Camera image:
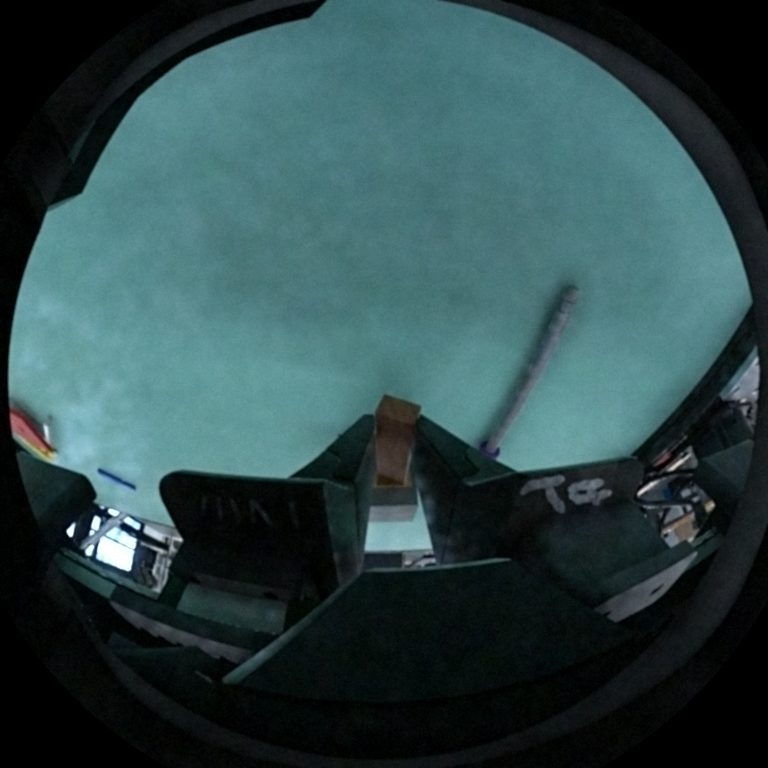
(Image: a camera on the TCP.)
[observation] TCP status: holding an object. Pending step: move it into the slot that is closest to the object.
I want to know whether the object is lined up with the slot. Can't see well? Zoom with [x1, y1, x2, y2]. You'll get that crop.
[340, 420, 440, 520]
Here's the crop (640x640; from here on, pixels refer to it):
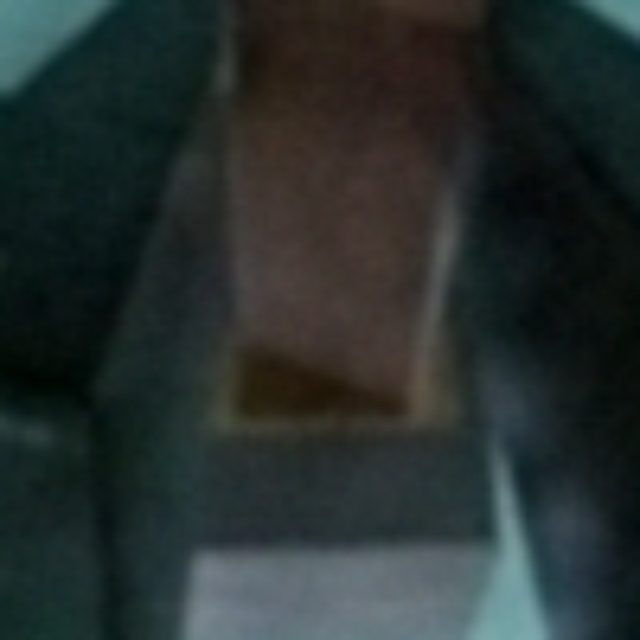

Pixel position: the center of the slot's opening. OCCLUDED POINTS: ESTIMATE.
(329, 373)

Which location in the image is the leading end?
(332, 355)

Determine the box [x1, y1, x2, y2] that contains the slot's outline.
[227, 327, 434, 420]

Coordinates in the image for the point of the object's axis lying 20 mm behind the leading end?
(344, 231)

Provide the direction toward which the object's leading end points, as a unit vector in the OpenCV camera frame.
[-0.02, 0.67, 0.74]

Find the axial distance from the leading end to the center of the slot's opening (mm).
4

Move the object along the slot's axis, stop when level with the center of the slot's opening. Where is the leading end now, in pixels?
(329, 378)

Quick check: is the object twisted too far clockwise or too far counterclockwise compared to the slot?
clockwise

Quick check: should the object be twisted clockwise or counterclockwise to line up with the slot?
counterclockwise

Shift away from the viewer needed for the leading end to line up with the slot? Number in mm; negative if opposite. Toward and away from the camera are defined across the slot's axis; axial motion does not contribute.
0

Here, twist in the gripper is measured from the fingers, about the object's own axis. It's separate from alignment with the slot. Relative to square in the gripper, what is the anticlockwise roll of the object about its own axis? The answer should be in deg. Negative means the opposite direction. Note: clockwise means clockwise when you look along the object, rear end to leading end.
-23

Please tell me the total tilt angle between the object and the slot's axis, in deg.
0
